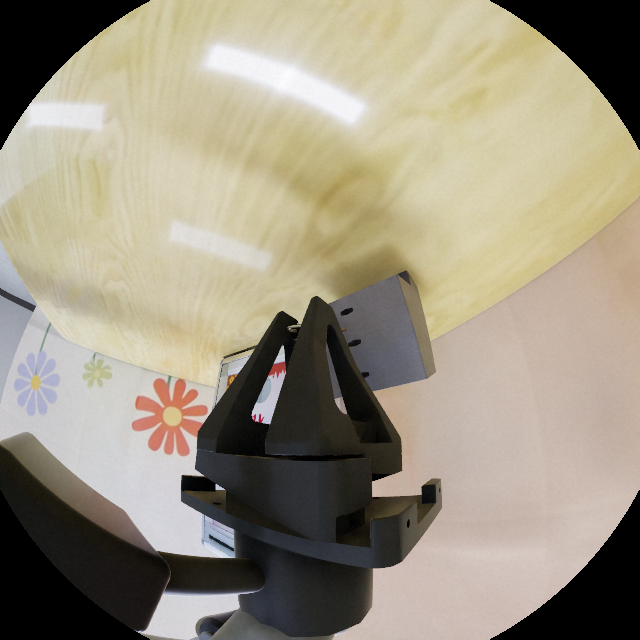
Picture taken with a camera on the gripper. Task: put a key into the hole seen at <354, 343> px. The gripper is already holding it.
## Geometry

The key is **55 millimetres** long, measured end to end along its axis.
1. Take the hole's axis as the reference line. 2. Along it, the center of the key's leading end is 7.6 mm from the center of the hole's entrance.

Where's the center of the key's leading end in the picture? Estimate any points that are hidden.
(345, 330)

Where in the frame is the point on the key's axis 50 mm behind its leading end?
(295, 330)

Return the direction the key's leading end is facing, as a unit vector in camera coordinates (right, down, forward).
[0.57, 0.03, 0.82]

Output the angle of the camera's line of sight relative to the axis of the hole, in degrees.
27°

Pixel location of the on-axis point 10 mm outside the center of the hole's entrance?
(347, 343)

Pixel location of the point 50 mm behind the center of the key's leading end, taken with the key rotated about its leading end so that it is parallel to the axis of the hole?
(294, 325)

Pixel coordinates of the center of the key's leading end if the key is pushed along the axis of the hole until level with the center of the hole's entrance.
(351, 330)

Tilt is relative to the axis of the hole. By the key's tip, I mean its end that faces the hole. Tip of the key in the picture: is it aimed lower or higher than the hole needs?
higher

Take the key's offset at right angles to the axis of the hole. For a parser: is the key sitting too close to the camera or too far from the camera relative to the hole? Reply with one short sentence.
It is too far from the camera.

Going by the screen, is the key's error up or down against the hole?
The error is up on the screen.

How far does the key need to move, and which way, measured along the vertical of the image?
8 mm toward the bottom
